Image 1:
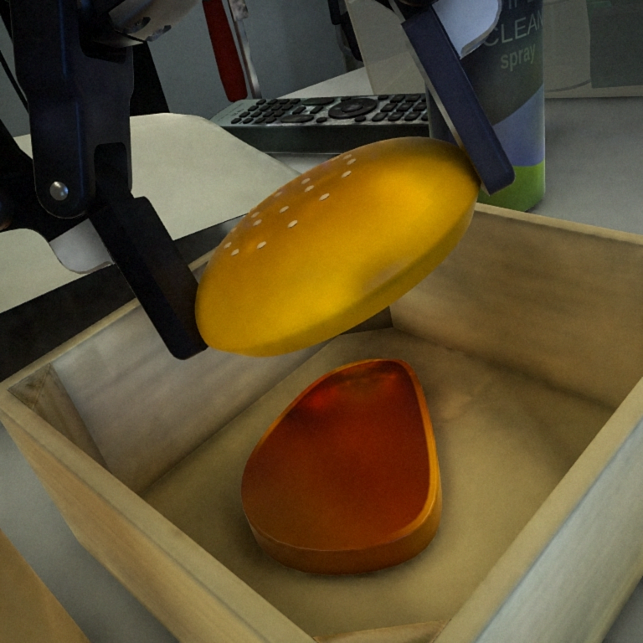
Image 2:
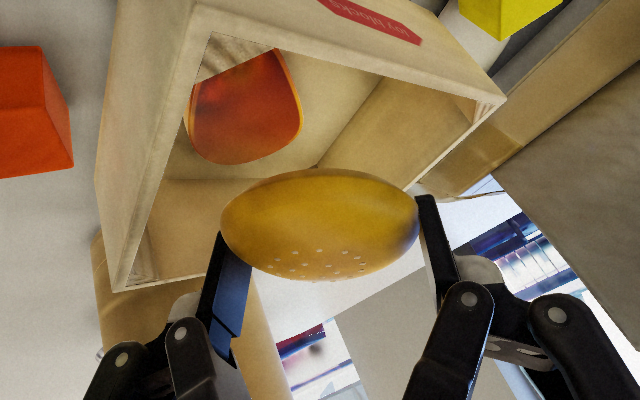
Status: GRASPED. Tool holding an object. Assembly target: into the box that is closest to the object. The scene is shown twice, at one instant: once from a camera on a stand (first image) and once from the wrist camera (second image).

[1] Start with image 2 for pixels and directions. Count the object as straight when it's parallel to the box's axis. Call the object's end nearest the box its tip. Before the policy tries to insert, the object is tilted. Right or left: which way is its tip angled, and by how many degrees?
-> Right, 20 degrees
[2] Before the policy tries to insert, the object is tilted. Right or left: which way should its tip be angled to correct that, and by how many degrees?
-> Left, 20 degrees
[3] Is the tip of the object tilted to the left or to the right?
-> The tip is tilted to the right.
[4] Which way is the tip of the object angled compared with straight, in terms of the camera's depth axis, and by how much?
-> Away from the camera, 8°
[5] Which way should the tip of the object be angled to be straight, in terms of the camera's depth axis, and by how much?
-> Toward the camera, 8°
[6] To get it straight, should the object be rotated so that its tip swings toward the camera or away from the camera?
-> Toward the camera
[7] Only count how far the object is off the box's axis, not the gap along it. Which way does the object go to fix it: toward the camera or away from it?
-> Away from the camera, 6.7 mm.
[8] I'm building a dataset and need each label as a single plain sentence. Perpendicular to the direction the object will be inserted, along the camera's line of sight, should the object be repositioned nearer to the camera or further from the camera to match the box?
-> It should be repositioned further from the camera.
